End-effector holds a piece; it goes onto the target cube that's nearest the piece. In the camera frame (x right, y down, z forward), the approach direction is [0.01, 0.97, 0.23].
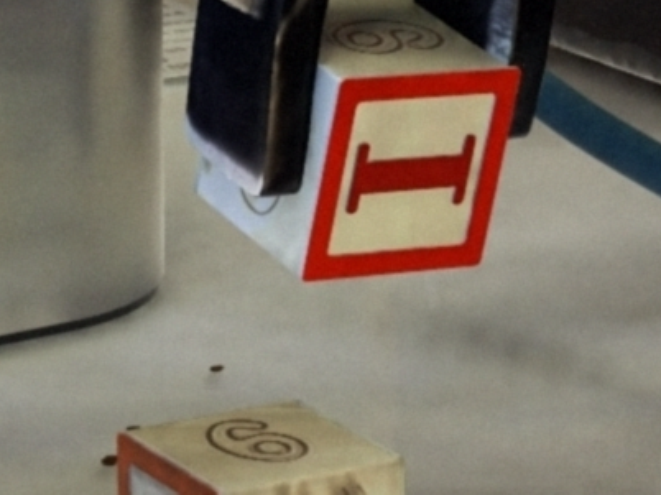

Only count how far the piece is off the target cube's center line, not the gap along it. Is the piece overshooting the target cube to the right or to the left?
right

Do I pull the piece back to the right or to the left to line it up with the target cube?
left

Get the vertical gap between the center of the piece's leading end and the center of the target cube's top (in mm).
33.0

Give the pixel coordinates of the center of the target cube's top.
(259, 443)

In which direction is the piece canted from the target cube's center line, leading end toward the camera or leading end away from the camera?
Away

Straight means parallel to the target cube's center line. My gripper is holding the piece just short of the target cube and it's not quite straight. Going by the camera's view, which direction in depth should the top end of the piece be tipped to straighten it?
Away from the camera

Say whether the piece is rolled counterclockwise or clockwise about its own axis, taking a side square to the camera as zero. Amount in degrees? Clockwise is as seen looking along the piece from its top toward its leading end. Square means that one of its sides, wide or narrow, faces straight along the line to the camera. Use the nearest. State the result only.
35° counterclockwise

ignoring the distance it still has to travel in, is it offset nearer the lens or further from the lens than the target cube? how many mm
nearer the lens, 4.5 mm

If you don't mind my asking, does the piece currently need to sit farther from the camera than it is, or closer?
farther

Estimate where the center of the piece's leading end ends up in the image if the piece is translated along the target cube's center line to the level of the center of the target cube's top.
(334, 454)

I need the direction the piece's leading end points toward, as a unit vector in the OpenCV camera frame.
[-0.15, 0.93, 0.33]

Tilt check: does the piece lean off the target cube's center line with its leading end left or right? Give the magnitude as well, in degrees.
9° left

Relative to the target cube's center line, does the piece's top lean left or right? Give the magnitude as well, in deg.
9° right

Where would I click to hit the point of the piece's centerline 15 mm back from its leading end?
(353, 129)

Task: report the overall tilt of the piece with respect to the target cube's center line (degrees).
11

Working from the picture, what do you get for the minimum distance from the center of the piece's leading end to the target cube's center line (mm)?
11.5
